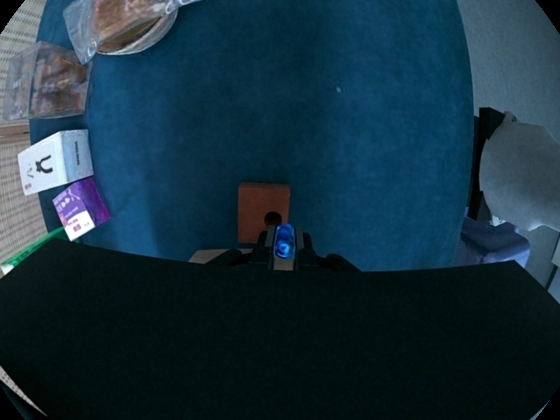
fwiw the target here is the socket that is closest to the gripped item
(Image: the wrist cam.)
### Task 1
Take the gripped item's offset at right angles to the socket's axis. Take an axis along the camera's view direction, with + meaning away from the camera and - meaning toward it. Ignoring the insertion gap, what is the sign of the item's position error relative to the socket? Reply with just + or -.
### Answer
+
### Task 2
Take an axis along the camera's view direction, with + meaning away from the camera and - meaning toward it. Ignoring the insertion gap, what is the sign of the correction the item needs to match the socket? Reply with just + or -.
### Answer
-
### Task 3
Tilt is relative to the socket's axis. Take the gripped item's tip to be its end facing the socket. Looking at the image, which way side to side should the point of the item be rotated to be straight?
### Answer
Left
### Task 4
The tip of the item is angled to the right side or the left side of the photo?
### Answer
It is angled to the right side.
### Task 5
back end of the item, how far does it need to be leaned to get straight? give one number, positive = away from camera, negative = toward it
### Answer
+3.8°
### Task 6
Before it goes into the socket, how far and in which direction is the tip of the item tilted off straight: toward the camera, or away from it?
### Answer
3.8° away from the camera
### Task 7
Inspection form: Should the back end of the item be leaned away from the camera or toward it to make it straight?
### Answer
The back end should be leaned 3.8° away from the camera.
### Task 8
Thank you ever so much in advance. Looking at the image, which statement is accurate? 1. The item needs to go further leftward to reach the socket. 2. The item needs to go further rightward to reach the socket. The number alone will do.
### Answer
1
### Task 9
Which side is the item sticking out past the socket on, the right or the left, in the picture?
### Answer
right
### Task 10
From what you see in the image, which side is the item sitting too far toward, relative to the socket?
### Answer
The right
